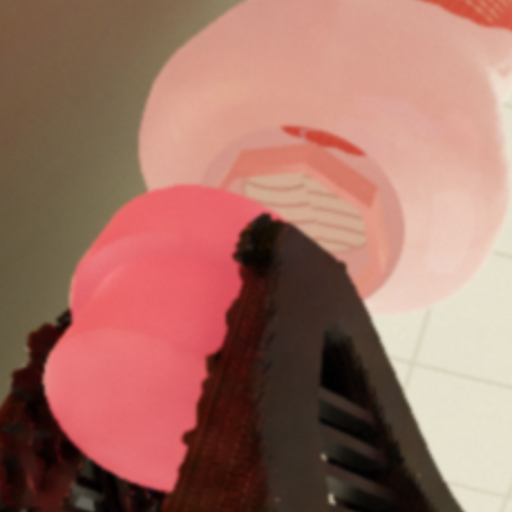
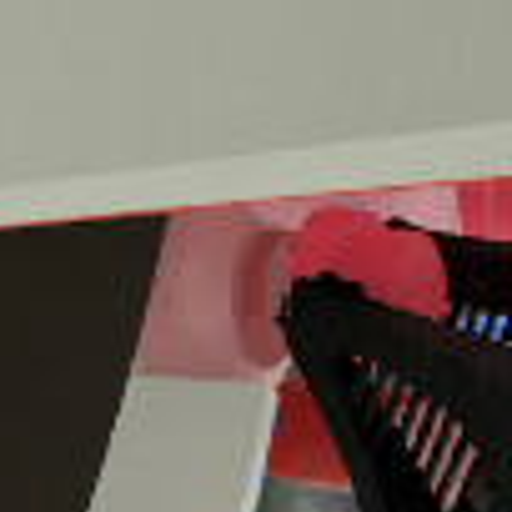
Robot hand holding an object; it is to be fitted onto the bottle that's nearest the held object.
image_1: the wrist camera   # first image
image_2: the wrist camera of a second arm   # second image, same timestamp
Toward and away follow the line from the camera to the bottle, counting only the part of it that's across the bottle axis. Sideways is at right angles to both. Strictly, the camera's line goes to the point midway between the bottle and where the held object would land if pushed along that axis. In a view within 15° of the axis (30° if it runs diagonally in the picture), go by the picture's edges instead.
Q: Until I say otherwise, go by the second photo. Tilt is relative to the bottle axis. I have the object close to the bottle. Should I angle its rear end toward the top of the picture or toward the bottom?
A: Top
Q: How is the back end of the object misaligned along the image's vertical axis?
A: Tilted down
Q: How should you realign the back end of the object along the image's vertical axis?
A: Tilt it up
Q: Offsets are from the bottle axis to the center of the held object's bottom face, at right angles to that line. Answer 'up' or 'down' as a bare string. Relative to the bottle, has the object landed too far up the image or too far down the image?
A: up
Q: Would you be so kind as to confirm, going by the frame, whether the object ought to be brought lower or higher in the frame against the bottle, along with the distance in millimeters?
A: Lower, 1 mm
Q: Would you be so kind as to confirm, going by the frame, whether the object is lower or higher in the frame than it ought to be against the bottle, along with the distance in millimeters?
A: Higher, 1 mm
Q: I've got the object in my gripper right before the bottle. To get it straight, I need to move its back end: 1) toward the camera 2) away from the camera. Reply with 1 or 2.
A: 2
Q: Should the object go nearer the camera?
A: No
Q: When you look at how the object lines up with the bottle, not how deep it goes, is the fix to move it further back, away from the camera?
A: Yes
